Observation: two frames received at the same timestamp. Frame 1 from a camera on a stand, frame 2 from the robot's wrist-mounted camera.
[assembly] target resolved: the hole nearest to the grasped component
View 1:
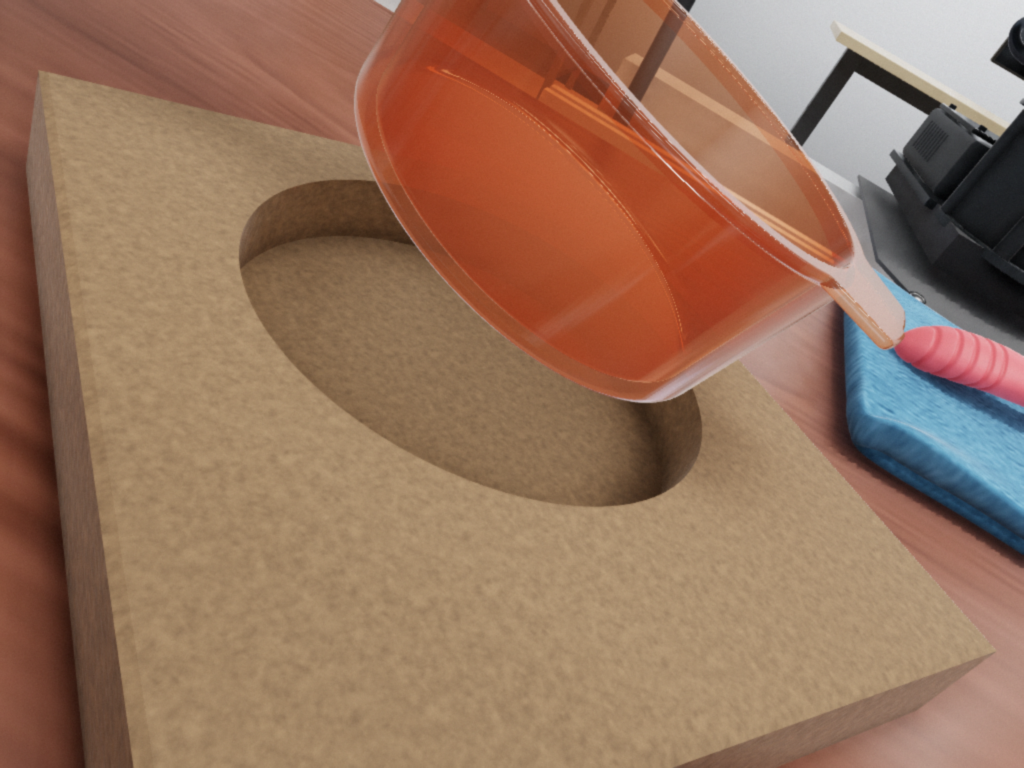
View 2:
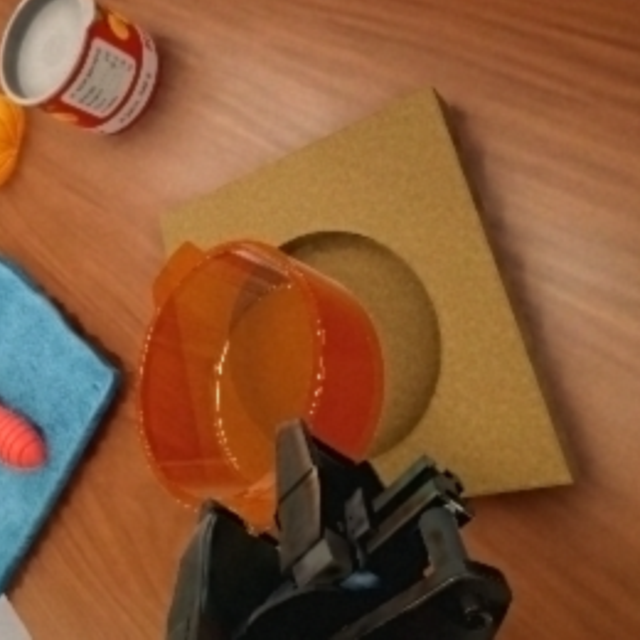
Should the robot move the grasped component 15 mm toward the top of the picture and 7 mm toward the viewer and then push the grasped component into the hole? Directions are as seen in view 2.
Not yet. Swing the grasped component's back end 10° toward the bottom of the picture and 13° toward the viewer, pivoting on its leading end. Then make that move, and push it straight in.
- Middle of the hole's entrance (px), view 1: (490, 317)
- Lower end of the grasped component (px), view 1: (537, 224)
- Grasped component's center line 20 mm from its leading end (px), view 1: (613, 148)
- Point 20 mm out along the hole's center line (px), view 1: (540, 222)
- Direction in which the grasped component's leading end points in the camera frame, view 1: [-0.64, 0.55, 0.54]
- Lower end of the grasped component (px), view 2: (290, 384)
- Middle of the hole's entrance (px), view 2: (323, 344)
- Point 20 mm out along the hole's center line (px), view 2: (298, 342)
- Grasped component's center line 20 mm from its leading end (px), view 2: (252, 375)
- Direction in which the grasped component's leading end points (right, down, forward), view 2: [0.73, 0.29, 0.62]
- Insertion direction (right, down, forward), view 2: [0.58, 0.15, 0.80]
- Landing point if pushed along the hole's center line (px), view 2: (307, 383)
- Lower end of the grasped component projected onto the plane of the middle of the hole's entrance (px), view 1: (507, 281)
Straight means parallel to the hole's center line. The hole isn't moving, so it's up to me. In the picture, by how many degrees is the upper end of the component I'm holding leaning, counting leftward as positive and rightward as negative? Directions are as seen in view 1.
-15°
